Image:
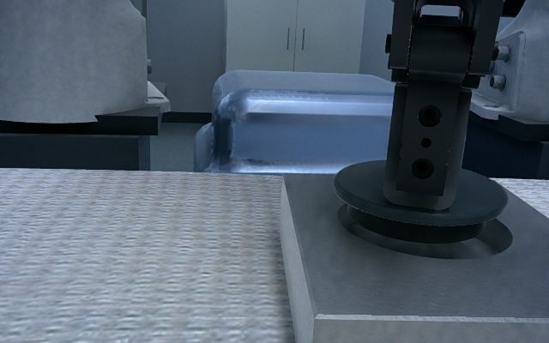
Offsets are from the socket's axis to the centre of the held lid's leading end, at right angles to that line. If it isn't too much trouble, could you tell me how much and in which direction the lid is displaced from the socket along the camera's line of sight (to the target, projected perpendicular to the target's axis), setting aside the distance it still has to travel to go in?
2.5 mm toward the camera
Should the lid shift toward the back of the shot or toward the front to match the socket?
Toward the back
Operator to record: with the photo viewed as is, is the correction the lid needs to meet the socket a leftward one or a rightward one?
Rightward
